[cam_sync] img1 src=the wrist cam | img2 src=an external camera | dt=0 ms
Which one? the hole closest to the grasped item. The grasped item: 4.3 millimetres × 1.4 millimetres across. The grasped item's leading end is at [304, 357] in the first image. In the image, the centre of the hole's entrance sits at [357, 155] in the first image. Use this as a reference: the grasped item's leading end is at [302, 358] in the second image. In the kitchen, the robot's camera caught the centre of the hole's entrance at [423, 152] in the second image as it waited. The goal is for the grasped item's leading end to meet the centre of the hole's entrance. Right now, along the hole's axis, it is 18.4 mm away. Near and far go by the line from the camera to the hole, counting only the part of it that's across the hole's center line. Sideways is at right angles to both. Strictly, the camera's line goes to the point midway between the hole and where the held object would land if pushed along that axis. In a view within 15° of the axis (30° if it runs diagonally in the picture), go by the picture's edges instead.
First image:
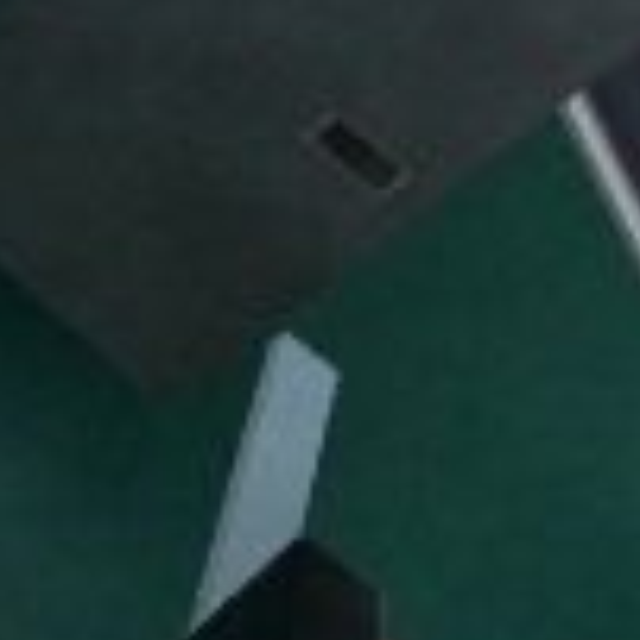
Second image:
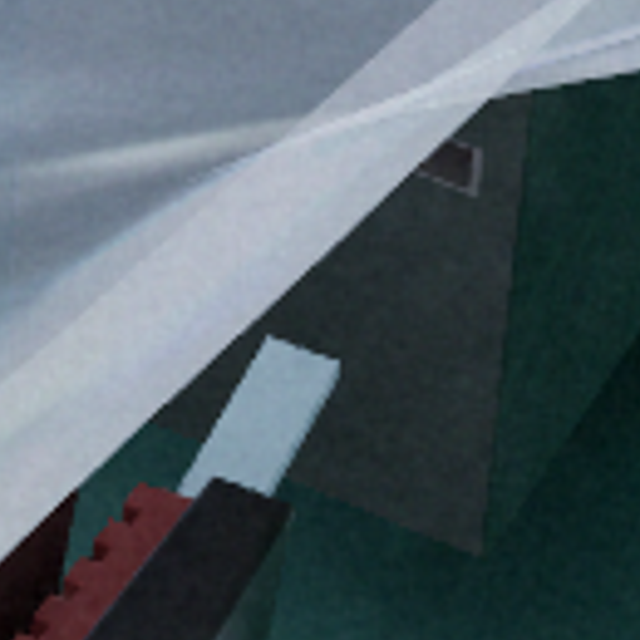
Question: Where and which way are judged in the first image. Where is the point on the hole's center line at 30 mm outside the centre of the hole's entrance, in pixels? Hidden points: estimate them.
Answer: [218, 494]
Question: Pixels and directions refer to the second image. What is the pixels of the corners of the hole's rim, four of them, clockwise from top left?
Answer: [377, 113], [473, 151], [469, 190], [373, 152]
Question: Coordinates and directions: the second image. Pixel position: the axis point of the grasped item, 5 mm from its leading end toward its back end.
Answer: [268, 416]
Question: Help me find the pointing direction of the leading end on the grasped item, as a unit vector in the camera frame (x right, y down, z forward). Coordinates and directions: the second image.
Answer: [0.37, -0.64, 0.67]
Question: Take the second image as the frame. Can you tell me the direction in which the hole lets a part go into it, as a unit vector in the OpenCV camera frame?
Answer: [0.45, -0.63, 0.63]
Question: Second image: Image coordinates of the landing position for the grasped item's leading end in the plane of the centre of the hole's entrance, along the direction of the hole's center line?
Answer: [448, 153]
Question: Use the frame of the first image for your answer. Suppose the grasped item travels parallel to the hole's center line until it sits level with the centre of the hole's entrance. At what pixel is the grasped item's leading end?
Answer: [379, 165]
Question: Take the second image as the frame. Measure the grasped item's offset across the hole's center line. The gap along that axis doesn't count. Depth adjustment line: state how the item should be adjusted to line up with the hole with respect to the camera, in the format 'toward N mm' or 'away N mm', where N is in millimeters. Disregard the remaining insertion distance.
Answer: away 1.1 mm
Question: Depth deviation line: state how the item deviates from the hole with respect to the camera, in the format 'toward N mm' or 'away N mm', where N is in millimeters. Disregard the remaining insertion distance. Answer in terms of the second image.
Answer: toward 1.1 mm
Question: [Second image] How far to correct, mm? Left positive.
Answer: 1.2 mm
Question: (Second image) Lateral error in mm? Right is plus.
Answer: 1.2 mm
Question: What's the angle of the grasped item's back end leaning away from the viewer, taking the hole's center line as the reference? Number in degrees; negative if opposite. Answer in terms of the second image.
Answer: -3
